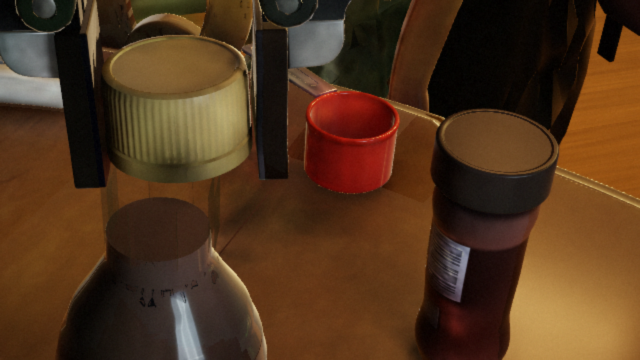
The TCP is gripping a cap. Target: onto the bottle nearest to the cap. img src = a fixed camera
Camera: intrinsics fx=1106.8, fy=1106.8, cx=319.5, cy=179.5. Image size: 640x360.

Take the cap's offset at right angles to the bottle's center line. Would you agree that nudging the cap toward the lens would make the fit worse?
No
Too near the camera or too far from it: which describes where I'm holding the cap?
Too far from it.
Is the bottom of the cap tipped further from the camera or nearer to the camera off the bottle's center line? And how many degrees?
nearer, 4°
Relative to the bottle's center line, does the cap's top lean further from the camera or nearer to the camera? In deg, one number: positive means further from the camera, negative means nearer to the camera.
4
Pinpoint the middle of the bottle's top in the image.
[160, 179]
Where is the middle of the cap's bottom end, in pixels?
[180, 144]
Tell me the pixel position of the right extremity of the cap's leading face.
[253, 140]
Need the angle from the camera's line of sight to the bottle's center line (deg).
54°
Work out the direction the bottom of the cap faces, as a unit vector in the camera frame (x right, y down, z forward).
[-0.01, 0.85, 0.53]
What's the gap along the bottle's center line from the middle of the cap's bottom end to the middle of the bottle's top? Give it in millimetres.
8.3 mm
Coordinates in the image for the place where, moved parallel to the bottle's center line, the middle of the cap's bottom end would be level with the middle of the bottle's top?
[180, 174]
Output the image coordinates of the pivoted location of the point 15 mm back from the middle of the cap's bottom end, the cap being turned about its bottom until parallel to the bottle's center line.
[179, 88]
